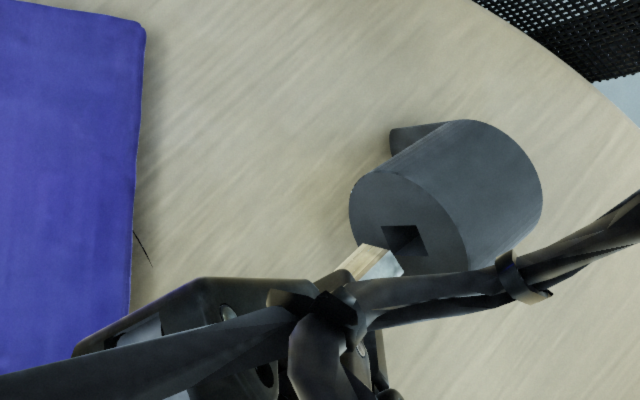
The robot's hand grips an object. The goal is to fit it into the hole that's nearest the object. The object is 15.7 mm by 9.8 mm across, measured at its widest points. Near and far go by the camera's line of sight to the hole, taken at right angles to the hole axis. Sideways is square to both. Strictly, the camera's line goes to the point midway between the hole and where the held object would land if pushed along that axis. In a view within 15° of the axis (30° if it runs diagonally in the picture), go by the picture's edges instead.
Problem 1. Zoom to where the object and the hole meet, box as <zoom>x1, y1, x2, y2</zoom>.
<zoom>320, 170, 450, 300</zoom>
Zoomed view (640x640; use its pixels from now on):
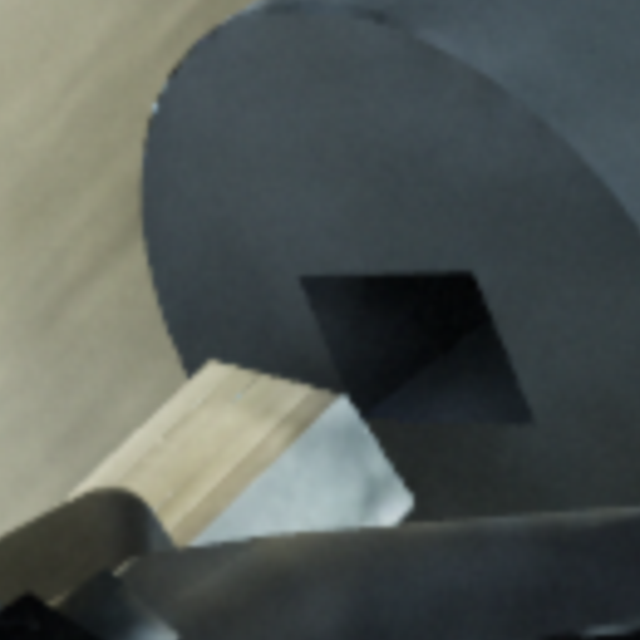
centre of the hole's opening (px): [414, 348]
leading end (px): [314, 427]
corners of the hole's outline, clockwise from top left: [297, 275], [477, 271], [537, 425], [355, 419]
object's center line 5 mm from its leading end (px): [265, 475]
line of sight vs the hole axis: 52.1°
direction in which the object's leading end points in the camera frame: [0.70, -0.62, 0.36]
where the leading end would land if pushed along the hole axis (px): [391, 368]
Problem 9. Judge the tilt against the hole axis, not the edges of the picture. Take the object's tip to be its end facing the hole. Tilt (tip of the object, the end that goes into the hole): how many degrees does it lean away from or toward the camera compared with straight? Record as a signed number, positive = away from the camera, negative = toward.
-13.4°
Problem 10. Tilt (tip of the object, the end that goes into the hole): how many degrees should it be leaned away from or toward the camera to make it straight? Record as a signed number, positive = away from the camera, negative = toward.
13.4°
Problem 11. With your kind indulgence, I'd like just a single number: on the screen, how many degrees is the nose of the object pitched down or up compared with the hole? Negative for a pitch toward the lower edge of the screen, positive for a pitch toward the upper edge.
+6.5°
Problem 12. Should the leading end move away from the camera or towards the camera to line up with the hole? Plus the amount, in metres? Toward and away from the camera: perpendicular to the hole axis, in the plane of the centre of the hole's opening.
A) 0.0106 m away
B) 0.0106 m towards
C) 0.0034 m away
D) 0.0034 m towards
D
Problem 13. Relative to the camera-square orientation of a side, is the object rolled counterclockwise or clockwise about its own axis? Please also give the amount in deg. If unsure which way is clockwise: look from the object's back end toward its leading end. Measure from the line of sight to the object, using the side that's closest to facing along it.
31.9° clockwise
